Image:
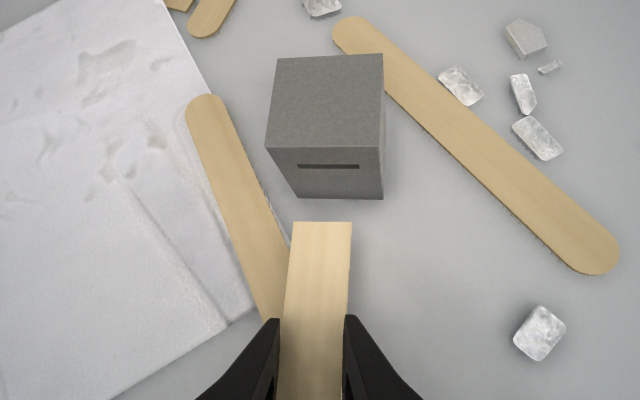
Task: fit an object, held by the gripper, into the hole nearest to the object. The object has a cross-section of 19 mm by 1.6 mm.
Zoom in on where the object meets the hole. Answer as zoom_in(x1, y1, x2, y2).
zoom_in(220, 70, 550, 400)
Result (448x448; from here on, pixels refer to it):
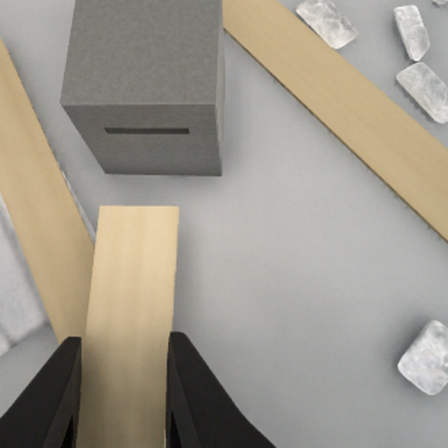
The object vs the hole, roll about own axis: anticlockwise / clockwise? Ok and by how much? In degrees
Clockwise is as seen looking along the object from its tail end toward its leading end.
4° anticlockwise
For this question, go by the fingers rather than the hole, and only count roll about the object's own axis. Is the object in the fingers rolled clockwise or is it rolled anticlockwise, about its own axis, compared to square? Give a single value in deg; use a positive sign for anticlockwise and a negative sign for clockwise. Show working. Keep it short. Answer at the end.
Across its leading end, its midline runs from (100, 206) to (178, 207)
Square in the fingers, that would run from (98, 203) to (179, 210)
So it's rolled about 15° anticlockwise
Answer: 15
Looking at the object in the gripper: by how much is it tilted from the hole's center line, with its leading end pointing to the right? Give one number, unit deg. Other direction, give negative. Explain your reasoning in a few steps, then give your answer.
Leading end at (139, 206)
30 mm back along its center line: (127, 339)
If it were straight, that would be at (127, 339)
The difference has a component of 0.5 px to the right
At about 4.62 px/mm, that's 0.5 / 4.62 = 0.1 mm
Its tail end leans asin(0.1 / 30) = 0° that way
Answer: 0
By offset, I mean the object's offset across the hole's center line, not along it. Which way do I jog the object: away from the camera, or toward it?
toward
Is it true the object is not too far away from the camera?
No
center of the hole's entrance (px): (146, 131)
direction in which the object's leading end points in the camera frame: [0.08, -0.94, 0.34]
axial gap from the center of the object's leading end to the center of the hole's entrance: 18.9 mm
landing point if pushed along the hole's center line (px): (145, 133)
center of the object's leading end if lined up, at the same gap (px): (140, 204)
